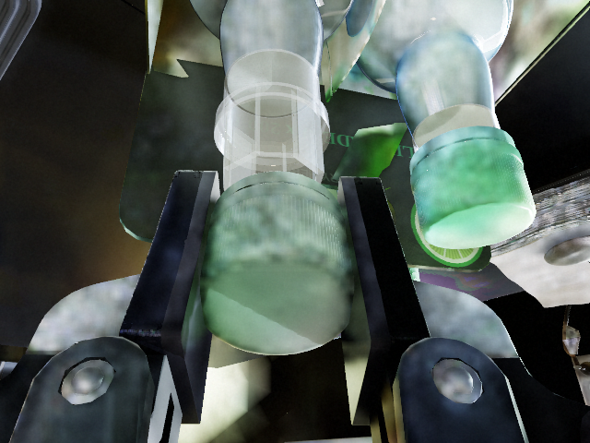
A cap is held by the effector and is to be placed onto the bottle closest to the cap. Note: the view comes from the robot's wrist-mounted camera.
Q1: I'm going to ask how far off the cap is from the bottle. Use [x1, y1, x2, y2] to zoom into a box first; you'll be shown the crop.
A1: [170, 90, 450, 370]
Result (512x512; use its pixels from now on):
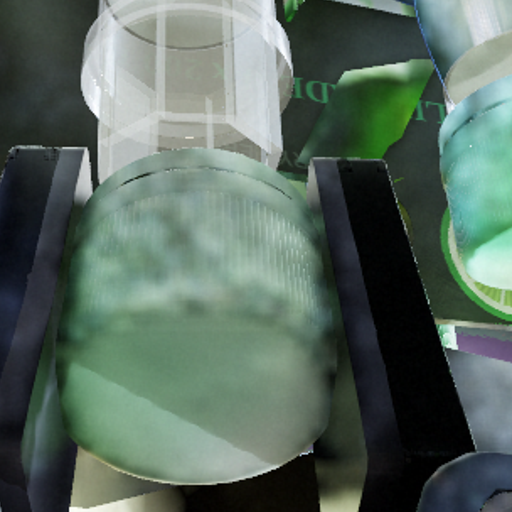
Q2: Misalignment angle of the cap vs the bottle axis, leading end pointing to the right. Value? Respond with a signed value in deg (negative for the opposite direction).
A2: 1
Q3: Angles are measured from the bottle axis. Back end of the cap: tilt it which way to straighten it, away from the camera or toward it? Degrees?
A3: Away from the camera, 24°
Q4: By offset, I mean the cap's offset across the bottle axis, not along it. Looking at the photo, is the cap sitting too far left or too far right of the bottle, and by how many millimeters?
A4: Too far right, 1 mm
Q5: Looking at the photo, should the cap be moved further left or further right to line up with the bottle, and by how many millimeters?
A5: Further left, 1 mm
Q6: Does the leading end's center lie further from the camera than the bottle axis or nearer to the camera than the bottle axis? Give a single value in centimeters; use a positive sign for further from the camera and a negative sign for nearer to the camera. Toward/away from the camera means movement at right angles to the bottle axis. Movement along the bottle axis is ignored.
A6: 0.0
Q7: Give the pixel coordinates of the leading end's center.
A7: (197, 250)
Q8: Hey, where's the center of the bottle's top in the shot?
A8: (188, 167)
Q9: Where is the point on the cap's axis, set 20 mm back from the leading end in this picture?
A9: (196, 402)
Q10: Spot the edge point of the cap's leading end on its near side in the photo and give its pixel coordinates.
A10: (197, 145)
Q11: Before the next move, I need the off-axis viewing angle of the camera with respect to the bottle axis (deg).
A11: 57°
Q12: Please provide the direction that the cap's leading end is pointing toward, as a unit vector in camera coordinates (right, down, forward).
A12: [-0.03, -0.62, 0.78]
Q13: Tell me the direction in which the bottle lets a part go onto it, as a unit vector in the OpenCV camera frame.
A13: [-0.03, -0.89, 0.46]
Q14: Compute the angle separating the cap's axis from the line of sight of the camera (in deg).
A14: 39°
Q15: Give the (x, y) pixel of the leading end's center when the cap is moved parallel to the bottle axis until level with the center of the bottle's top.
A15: (196, 168)
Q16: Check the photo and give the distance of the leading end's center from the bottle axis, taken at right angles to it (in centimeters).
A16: 0.1 cm
